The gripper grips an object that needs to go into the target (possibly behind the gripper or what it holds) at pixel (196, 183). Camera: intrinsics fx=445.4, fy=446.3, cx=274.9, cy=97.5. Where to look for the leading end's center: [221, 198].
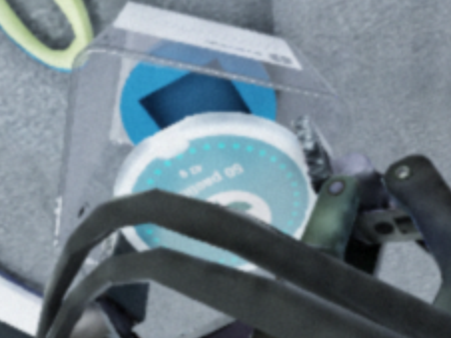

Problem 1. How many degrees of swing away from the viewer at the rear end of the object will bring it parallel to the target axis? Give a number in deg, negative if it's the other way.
0
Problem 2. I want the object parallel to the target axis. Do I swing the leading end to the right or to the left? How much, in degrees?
0 degrees
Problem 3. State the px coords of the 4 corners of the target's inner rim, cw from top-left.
[80, 47], [350, 105], [275, 277], [55, 255]
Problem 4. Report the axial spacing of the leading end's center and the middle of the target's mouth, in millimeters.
8 mm
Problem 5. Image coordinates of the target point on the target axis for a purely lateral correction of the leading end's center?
[195, 197]
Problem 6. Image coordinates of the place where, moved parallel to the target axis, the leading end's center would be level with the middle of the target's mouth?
[220, 184]
